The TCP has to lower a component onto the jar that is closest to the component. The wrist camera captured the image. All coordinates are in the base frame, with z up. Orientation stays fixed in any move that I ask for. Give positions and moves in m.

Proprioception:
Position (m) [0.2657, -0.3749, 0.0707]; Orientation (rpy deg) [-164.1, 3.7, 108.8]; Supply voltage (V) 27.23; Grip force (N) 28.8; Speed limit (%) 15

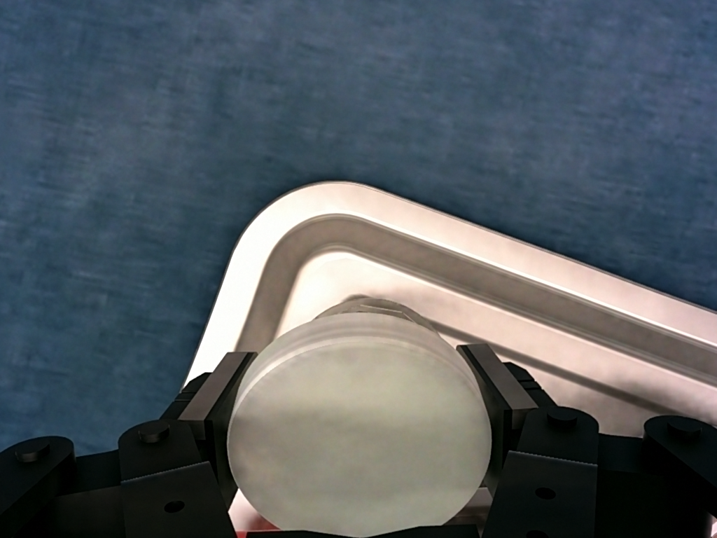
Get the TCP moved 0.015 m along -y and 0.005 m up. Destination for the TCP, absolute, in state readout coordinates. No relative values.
[0.2657, -0.3899, 0.0757]
